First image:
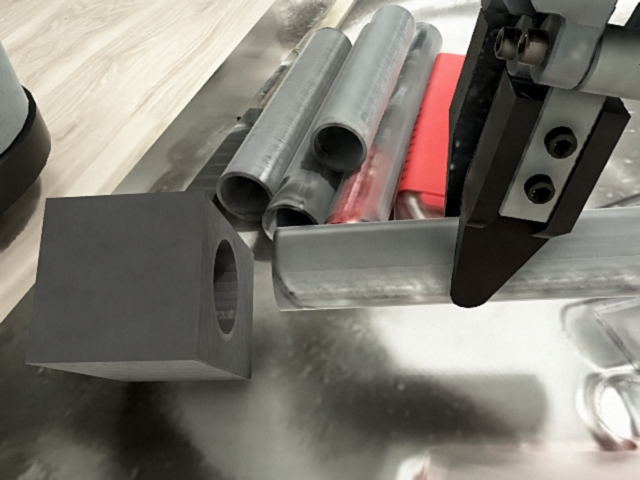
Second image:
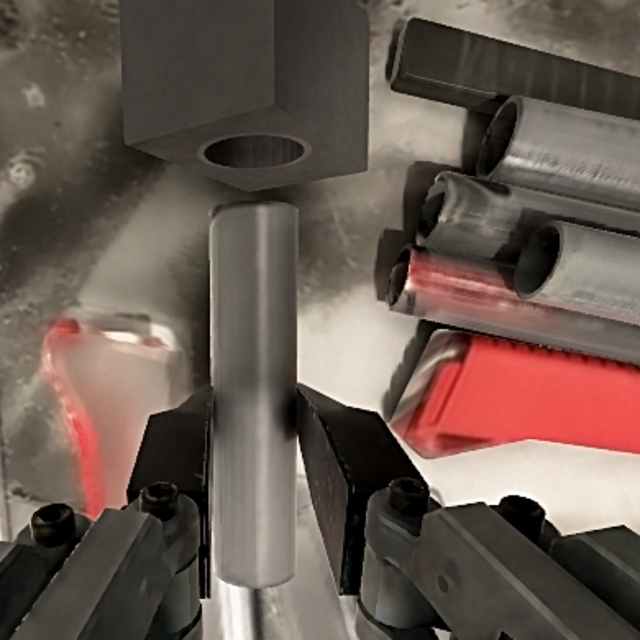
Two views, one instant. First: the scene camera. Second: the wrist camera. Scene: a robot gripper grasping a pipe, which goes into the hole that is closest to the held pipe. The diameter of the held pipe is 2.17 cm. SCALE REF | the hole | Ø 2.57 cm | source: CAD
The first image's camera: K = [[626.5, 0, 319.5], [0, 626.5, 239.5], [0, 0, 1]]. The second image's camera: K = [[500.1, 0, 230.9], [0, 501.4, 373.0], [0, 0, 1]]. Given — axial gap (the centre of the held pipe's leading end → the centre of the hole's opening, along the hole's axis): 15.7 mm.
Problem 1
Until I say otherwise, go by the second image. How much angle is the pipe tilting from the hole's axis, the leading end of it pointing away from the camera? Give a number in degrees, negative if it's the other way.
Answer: 1
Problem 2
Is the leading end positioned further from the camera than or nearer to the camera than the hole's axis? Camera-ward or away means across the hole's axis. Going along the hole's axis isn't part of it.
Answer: Nearer
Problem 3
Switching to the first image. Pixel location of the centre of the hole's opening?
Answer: (226, 286)
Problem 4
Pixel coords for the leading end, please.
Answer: (280, 269)
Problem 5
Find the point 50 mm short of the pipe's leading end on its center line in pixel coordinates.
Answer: (475, 259)
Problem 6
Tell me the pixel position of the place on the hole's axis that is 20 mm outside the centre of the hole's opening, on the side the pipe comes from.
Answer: (299, 284)
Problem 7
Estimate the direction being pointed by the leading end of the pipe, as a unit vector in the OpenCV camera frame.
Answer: [-0.99, 0.05, 0.13]
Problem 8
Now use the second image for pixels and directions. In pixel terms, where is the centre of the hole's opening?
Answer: (253, 153)
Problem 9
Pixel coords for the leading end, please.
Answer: (253, 211)
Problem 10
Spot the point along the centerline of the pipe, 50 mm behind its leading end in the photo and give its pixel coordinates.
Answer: (254, 412)
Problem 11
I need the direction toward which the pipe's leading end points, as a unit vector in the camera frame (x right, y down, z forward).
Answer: [-0.01, -1.00, -0.09]
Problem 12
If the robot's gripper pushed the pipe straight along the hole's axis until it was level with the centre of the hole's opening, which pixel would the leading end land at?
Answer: (252, 145)
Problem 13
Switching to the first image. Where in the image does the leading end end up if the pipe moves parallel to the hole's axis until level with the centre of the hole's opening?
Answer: (221, 271)
